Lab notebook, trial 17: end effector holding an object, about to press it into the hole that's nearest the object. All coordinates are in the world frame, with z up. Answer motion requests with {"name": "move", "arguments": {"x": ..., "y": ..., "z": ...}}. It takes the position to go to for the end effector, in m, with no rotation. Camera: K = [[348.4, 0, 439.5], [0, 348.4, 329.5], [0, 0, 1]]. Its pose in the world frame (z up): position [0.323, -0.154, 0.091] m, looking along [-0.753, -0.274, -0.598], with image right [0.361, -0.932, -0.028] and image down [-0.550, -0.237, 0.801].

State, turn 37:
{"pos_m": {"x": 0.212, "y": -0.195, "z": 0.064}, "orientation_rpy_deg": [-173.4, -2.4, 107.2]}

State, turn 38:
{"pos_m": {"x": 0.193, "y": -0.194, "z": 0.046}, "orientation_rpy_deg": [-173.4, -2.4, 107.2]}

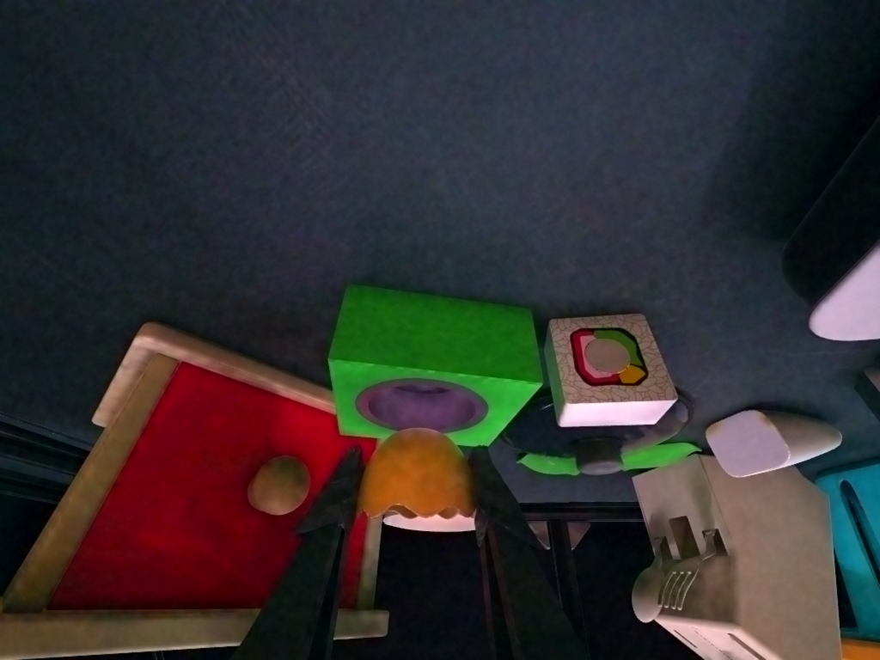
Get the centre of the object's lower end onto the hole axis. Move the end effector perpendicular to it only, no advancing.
{"name": "move", "arguments": {"x": 0.196, "y": -0.194, "z": 0.046}}
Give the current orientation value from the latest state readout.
[-173.4, -2.4, 107.2]
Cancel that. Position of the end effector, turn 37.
{"x": 0.212, "y": -0.195, "z": 0.064}
